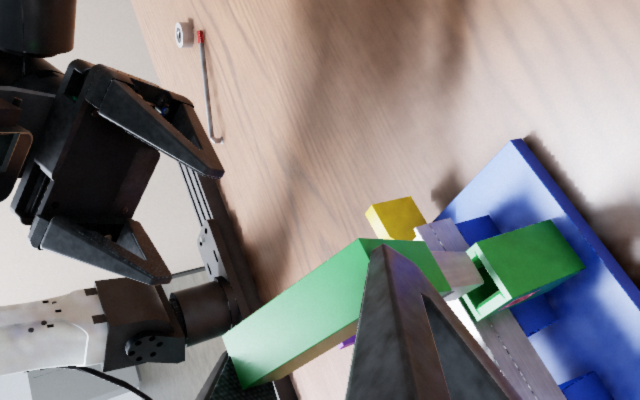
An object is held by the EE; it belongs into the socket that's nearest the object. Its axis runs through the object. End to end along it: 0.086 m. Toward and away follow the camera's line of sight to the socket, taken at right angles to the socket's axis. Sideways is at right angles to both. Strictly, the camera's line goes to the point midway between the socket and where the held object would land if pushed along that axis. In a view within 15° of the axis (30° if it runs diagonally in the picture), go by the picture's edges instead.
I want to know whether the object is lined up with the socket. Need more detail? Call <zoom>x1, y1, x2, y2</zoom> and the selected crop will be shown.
<zoom>360, 180, 540, 360</zoom>
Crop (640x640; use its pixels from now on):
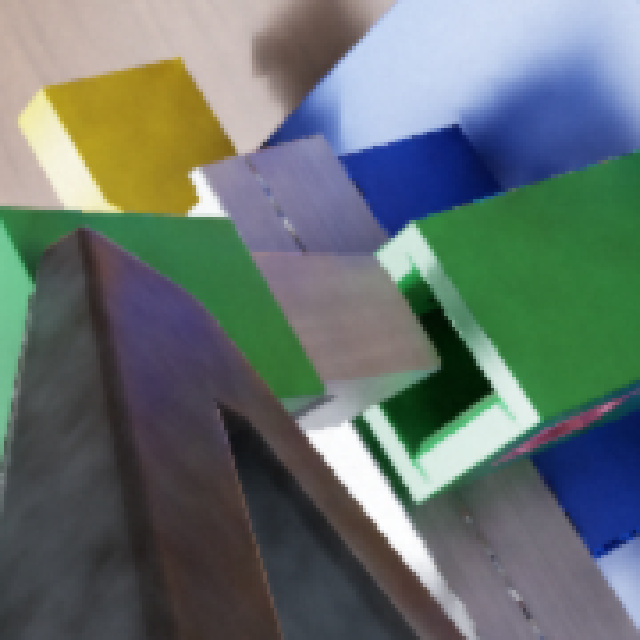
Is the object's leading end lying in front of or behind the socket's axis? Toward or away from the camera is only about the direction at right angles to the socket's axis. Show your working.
Leading end at (375, 339), socket at (414, 365)
Gap along the axis ≈ 8.7 mm
Pushed straight in, it lands at (428, 320)
Its miss has a component of 30.2 px toward the viewer
Scale that way ≈ 6.26 px/mm
Offset = 30.2 / 6.26 = 4.8 mm
=> in front
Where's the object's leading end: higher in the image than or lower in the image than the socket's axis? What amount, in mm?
higher, 4.2 mm
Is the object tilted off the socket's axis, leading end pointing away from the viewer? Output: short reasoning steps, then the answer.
If it were straight, the object would be seen about 46° from end-on
It's seen about 21° from end-on
Its rear end leans 46 - 21 = 25° toward the viewer, so its leading end points away from the viewer
=> yes
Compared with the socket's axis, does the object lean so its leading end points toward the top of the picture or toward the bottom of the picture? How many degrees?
down, 5°
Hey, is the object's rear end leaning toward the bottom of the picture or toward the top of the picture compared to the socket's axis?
up
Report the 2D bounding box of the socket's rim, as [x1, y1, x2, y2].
[339, 271, 496, 456]
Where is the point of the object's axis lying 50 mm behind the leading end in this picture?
(171, 357)
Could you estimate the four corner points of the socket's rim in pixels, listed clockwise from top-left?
(339, 336), (416, 271), (496, 397), (412, 456)
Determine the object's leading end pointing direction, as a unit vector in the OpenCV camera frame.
[0.60, 0.09, 0.80]
